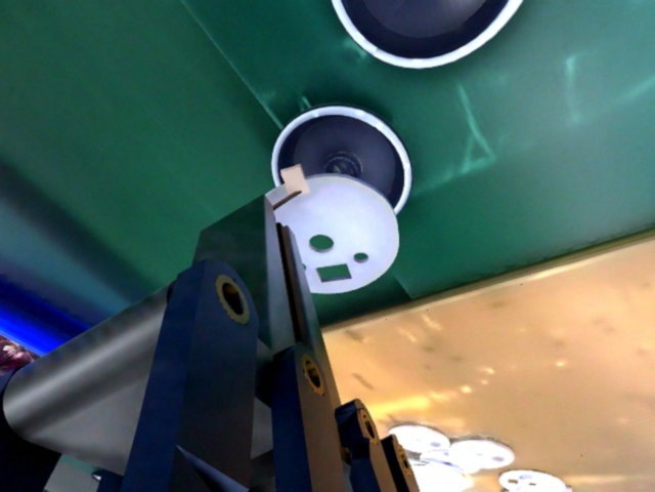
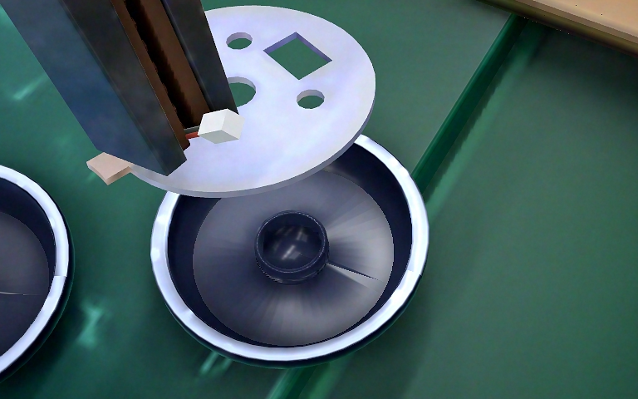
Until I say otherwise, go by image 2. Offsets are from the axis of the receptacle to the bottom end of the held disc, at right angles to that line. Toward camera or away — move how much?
1.6 mm toward the camera.

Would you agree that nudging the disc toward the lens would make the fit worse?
No

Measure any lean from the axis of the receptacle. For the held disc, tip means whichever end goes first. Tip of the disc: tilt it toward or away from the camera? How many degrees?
Away, 9°

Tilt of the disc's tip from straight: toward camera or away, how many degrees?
Toward, 9°

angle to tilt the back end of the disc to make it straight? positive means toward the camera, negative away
+9°

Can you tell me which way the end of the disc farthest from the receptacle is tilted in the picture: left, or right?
Right

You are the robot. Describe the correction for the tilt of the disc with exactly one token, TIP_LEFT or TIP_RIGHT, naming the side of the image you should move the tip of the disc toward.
TIP_RIGHT

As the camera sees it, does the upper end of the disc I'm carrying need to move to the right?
No

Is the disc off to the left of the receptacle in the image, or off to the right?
It's off to the left.
